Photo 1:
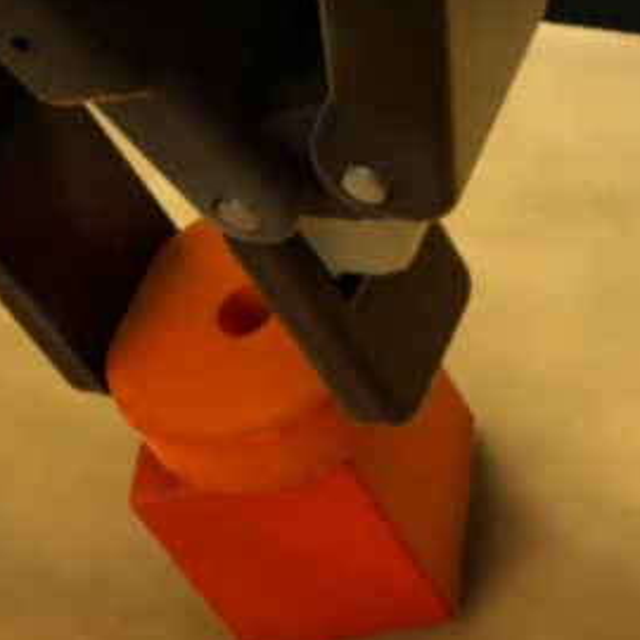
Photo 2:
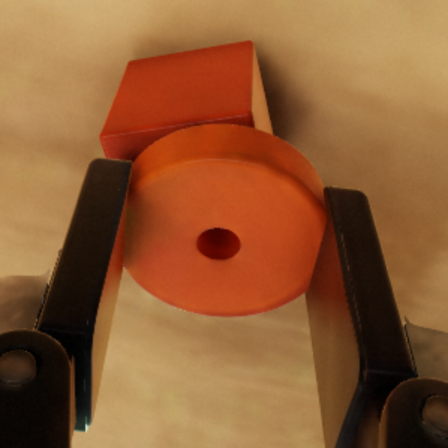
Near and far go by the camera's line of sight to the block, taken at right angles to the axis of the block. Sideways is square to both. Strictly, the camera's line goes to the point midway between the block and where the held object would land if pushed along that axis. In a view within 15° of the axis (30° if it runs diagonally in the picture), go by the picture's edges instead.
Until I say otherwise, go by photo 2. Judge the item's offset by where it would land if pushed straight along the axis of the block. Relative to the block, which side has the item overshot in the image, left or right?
Right
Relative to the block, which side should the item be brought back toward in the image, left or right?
Left
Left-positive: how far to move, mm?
5 mm
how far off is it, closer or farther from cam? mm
closer, 1 mm
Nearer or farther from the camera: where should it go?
farther
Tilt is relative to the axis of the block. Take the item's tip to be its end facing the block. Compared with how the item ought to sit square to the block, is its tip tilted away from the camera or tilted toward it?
Toward it
